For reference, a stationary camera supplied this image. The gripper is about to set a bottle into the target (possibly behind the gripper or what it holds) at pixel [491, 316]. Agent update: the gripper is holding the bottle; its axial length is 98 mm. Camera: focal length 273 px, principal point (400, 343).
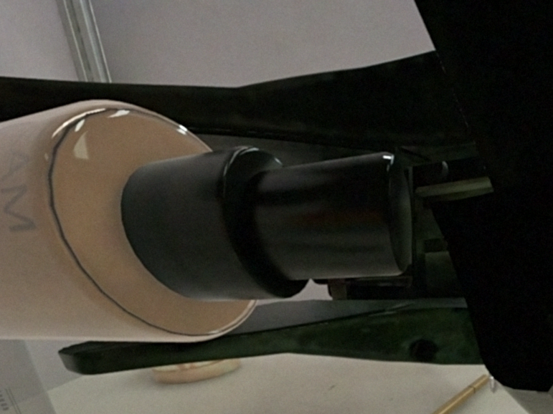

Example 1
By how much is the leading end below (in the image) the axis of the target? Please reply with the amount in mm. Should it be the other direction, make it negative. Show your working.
Leading end at (403, 217), target at (491, 316)
Gap along the axis ≈ 12.5 mm
Pushed straight in, it lands at (493, 206)
Its miss has a component of 109.3 px up in the image
Scale that way ≈ 7.32 px/mm
Offset = 109.3 / 7.32 = 14.9 mm
Answer: -14.9

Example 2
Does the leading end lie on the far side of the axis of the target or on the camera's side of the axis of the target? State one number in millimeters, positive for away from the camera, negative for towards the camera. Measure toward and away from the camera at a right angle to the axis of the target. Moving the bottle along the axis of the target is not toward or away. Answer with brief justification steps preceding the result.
Leading end at (403, 217), target at (491, 316)
Gap along the axis ≈ 12.5 mm
Pushed straight in, it lands at (493, 206)
Its miss has a component of 0.1 px towards the camera
Scale that way ≈ 0.46 px/mm
Offset = 0.1 / 0.46 = 0.2 mm
Answer: -0.2

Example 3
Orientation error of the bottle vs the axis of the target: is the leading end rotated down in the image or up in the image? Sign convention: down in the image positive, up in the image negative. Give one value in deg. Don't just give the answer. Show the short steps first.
Leading end at (403, 217)
50 mm back along its center line: (143, 242)
If it were straight, that would be at (153, 248)
The difference has a component of 6.1 px up in the image
At about 5.76 px/mm, that's 6.1 / 5.76 = 1.1 mm
Its tail end leans asin(1.1 / 50) = 1° that way, so its leading end points down in the image
Answer: 1

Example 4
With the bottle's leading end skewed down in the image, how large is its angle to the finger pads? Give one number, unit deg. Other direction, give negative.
0

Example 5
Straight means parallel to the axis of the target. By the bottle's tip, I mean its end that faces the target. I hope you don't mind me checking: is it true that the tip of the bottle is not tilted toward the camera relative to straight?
Yes

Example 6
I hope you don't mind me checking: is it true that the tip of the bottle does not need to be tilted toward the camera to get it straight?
No
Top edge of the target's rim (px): (492, 239)
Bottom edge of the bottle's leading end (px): (405, 274)
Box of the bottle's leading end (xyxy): [388, 151, 413, 274]
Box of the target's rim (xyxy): [487, 239, 497, 389]
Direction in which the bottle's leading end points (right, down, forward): [0.97, 0.01, -0.23]
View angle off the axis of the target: 87°
